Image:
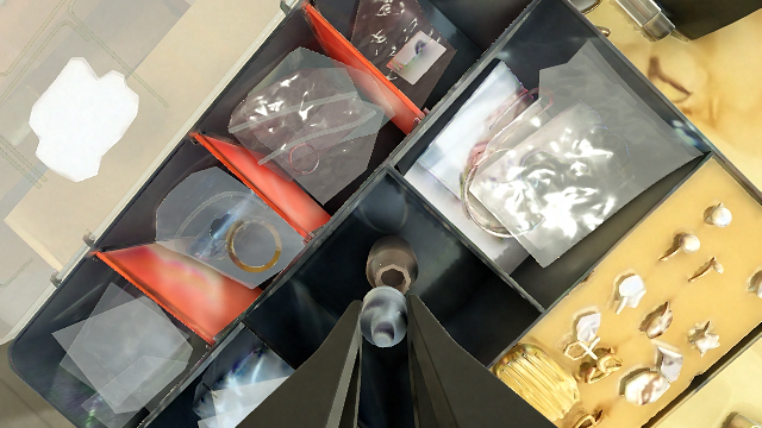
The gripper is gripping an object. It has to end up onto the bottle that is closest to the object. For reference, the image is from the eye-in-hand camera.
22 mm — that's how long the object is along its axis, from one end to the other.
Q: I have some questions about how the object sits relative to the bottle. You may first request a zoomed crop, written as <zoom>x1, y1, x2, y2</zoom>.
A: <zoom>320, 230, 460, 370</zoom>
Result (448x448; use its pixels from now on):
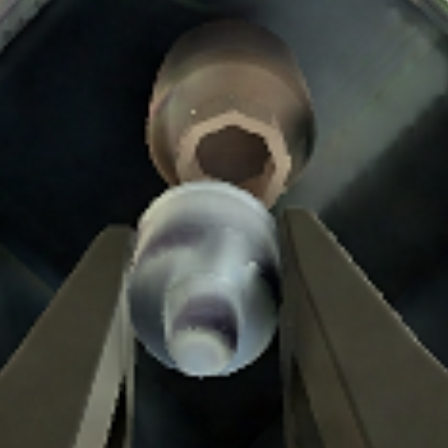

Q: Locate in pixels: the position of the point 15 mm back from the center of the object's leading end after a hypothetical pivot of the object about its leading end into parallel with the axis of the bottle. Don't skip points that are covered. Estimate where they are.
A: (205, 314)

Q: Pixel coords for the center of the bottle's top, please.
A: (232, 166)

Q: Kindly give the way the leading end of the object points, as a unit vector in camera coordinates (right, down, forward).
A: [0.04, -0.09, 1.00]

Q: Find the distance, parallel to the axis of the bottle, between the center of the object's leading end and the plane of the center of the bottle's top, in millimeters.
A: 3 mm

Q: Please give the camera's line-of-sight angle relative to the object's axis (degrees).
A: 22.0

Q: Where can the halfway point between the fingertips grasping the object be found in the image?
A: (205, 263)

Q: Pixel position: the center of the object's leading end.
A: (209, 253)

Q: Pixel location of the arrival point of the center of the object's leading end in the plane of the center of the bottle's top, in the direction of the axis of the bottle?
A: (209, 244)

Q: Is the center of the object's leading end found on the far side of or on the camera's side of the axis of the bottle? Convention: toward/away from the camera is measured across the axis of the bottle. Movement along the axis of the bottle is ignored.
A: far side

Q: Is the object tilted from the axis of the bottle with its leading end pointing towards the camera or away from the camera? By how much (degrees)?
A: 0.3 degrees away
